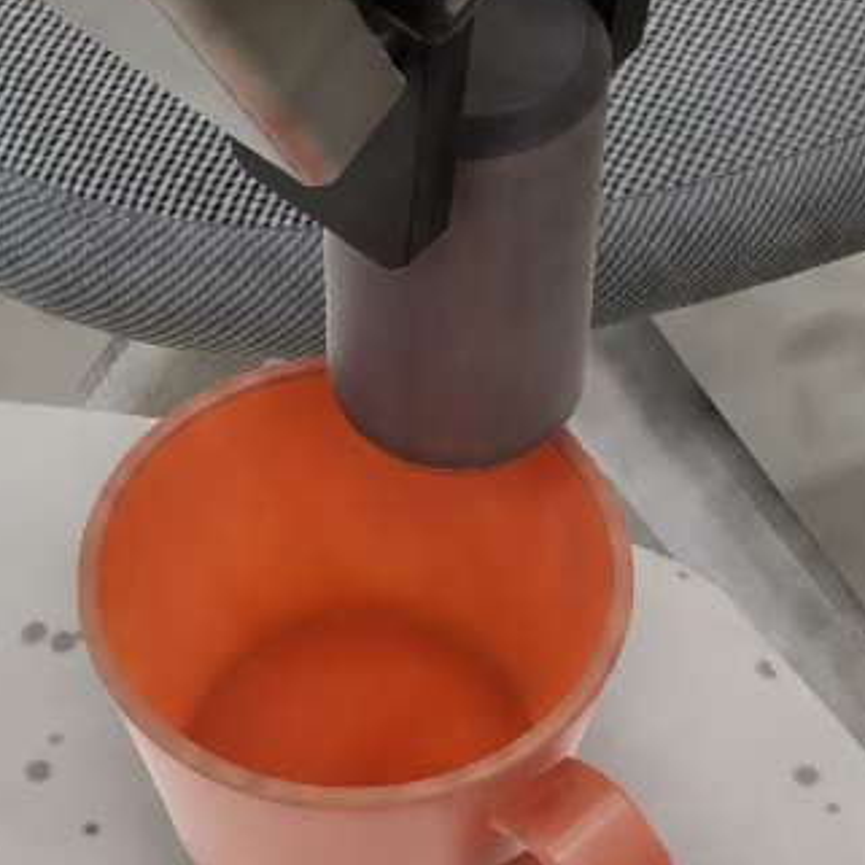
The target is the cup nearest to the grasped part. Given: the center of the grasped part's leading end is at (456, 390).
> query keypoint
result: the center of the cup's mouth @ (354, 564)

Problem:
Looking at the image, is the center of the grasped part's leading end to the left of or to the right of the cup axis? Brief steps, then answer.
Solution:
Leading end at (456, 390), cup at (354, 564)
Gap along the axis ≈ 0.1 mm
Pushed straight in, it lands at (456, 391)
Its miss has a component of 102.8 px right
Scale that way ≈ 9.38 px/mm
Offset = 102.8 / 9.38 = 11.0 mm
Final answer: right
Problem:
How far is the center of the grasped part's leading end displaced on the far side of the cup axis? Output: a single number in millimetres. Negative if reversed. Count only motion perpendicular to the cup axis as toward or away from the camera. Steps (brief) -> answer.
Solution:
Leading end at (456, 390), cup at (354, 564)
Gap along the axis ≈ 0.1 mm
Pushed straight in, it lands at (456, 391)
Its miss has a component of 172.6 px to the far side
Scale that way ≈ 7.44 px/mm
Offset = 172.6 / 7.44 = 23.2 mm
Final answer: 23.2
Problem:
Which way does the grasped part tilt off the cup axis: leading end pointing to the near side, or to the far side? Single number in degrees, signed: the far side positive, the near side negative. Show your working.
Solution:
Leading end at (456, 390)
30 mm back along its center line: (460, 201)
If it were straight, that would be at (459, 201)
The difference has a component of 0.5 px to the far side
At about 7.3 px/mm, that's 0.5 / 7.3 = 0.1 mm
Its back end leans asin(0.1 / 30) = 0° that way
Final answer: 0
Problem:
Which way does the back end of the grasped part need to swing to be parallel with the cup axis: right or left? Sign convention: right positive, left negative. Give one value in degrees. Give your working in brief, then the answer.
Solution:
Leading end at (456, 390)
30 mm back along its center line: (460, 201)
If it were straight, that would be at (459, 201)
The difference has a component of 1.6 px right
At about 9.95 px/mm, that's 1.6 / 9.95 = 0.2 mm
Its back end leans asin(0.2 / 30) = 0° that way
Final answer: 0
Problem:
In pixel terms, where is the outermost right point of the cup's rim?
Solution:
(613, 563)
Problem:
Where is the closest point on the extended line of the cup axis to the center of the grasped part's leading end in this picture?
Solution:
(354, 563)
